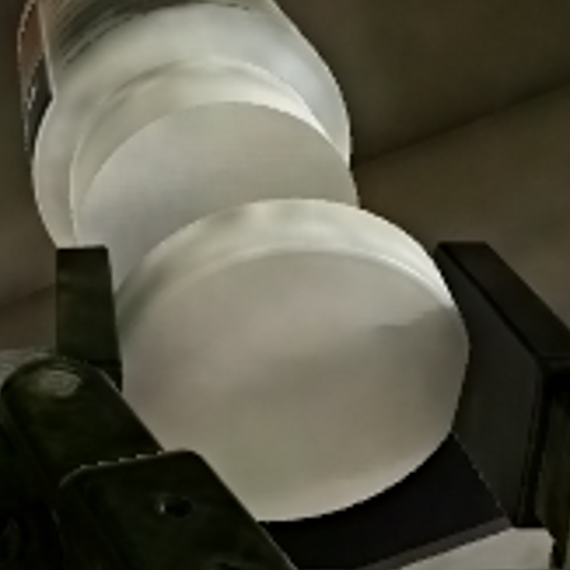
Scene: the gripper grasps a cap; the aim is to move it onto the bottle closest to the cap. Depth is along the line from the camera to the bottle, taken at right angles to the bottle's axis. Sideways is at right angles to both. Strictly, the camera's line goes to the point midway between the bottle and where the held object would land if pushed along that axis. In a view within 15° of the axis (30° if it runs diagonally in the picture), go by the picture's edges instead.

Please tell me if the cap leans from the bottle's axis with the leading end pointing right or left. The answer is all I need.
Right
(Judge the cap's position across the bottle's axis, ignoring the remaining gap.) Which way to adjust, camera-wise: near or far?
Near.
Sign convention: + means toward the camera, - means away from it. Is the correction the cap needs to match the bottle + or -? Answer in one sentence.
The correction is +.
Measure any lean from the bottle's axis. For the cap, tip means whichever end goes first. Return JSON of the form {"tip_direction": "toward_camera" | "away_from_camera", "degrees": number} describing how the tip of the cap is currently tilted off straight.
{"tip_direction": "toward_camera", "degrees": 6}
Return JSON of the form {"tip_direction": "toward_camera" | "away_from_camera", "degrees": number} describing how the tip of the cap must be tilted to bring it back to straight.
{"tip_direction": "away_from_camera", "degrees": 6}
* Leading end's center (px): [272, 344]
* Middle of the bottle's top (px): [218, 234]
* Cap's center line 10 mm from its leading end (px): [285, 394]
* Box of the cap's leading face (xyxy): [98, 197, 449, 470]
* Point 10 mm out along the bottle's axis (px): [231, 267]
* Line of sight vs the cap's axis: 40°
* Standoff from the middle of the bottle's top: 18 mm
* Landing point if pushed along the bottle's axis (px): [246, 282]
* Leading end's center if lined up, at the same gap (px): [241, 294]
